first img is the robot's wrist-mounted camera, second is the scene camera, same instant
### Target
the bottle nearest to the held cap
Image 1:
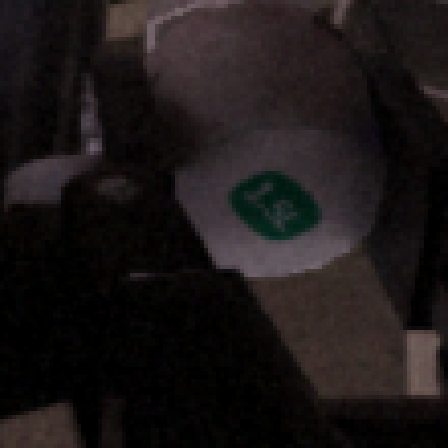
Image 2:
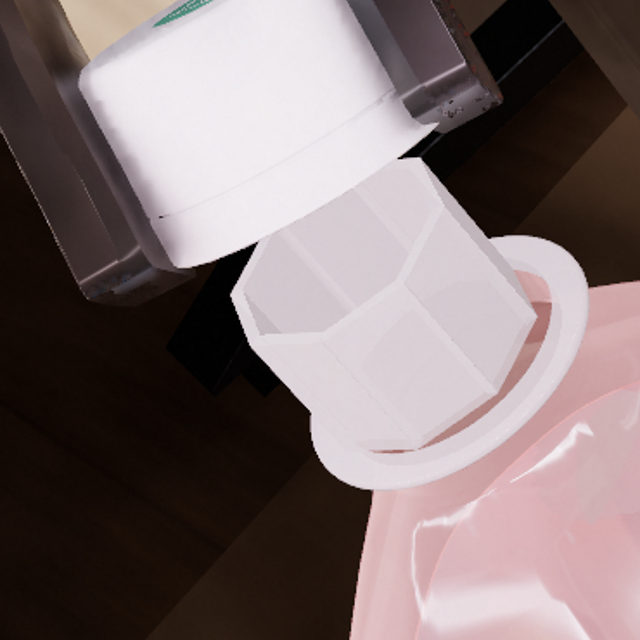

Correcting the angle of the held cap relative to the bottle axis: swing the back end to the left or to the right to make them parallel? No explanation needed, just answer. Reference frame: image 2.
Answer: Left
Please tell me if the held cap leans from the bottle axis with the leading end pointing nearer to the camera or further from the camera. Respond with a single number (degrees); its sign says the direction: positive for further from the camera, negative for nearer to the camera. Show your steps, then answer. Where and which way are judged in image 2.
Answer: If it were straight, the held cap would be seen about 58° from end-on
It's seen about 80° from end-on
Its back end leans 80 - 58 = 22° further from the camera, so its leading end points nearer to the camera
Final answer: -22
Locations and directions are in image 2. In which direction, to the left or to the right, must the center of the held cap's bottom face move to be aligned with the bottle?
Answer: Left
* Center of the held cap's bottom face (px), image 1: (246, 87)
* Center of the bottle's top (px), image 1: (229, 41)
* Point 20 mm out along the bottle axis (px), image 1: (228, 174)
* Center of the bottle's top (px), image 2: (335, 251)
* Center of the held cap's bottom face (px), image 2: (311, 187)
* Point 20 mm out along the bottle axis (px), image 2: (221, 122)
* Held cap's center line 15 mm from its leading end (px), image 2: (236, 58)
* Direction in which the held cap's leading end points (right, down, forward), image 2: [0.52, 0.83, 0.19]
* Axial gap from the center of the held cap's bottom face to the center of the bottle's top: 7.4 mm
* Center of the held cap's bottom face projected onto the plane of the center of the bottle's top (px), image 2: (352, 234)
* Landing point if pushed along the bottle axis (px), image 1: (246, 40)
